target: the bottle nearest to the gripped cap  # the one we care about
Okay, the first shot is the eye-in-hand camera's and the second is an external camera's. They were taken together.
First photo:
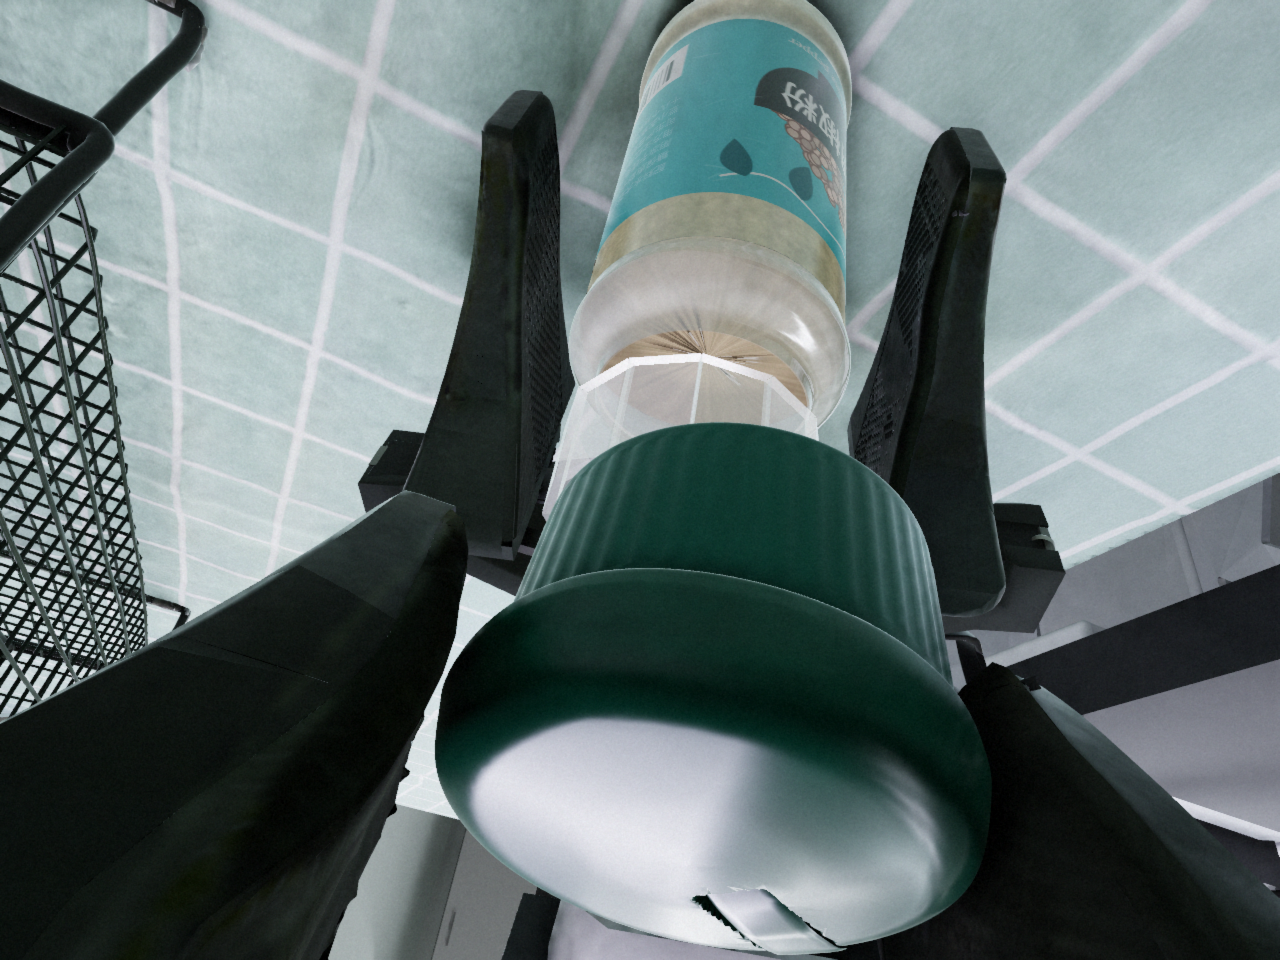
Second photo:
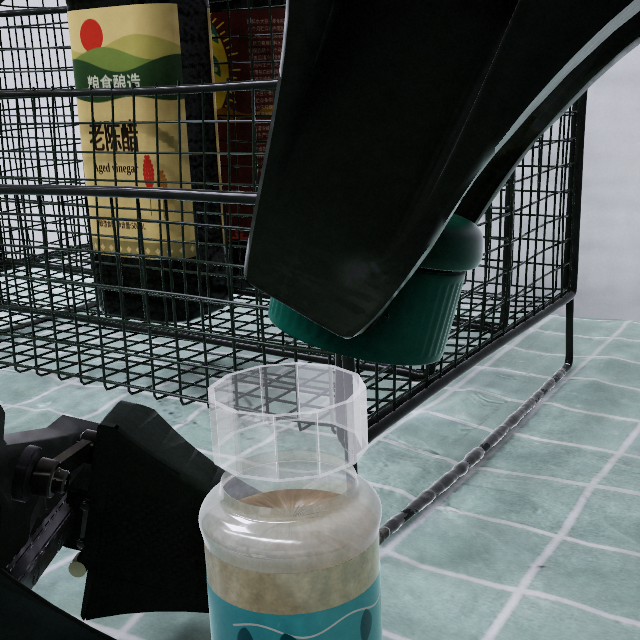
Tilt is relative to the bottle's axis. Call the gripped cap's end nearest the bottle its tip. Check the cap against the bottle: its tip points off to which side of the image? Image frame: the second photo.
Left
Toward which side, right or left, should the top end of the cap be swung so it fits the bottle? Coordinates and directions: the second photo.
left
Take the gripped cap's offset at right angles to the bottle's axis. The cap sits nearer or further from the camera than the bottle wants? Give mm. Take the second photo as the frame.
Nearer, 7.2 mm.
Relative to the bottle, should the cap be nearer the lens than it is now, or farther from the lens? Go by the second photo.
Farther
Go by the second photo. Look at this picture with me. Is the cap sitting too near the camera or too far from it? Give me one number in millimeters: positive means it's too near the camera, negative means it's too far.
+7.2 mm
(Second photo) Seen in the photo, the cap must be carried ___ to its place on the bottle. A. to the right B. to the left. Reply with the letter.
B
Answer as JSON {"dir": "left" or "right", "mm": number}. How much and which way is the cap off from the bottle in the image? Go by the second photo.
{"dir": "right", "mm": 13.7}
